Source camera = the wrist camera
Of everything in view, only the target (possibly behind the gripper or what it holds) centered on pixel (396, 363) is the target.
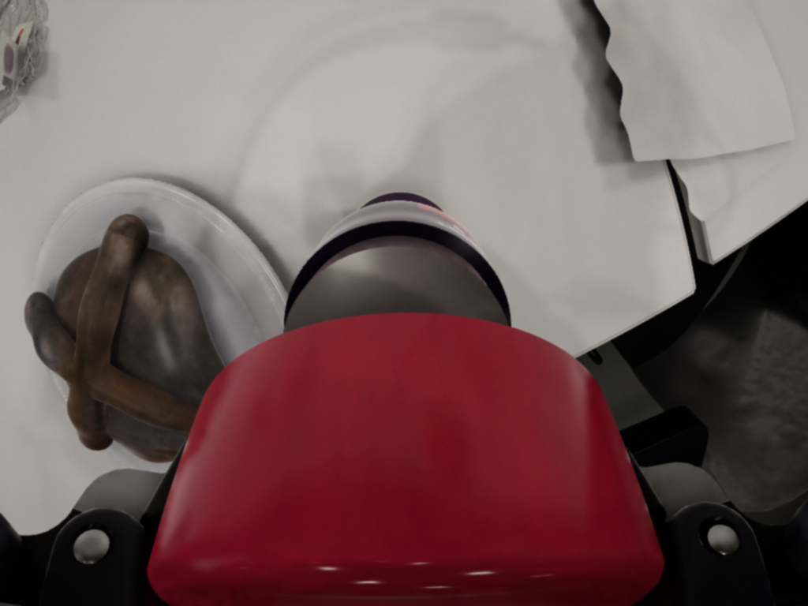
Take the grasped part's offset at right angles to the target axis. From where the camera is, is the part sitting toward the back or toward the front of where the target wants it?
back
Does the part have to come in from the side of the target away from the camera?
Yes
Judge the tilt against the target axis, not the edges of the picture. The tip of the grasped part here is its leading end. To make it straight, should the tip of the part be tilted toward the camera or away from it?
The tip should be tilted 17° away from the camera.
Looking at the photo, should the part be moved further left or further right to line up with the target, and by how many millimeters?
Further left, 1.4 mm
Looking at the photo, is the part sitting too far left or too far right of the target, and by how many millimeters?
Too far right, 1.4 mm
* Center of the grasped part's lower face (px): (404, 474)
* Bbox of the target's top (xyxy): [282, 247, 509, 452]
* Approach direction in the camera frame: [0.00, -0.32, 0.95]
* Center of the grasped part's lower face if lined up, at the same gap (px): (392, 464)
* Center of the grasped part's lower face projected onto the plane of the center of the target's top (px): (403, 371)
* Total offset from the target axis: 2.2 mm
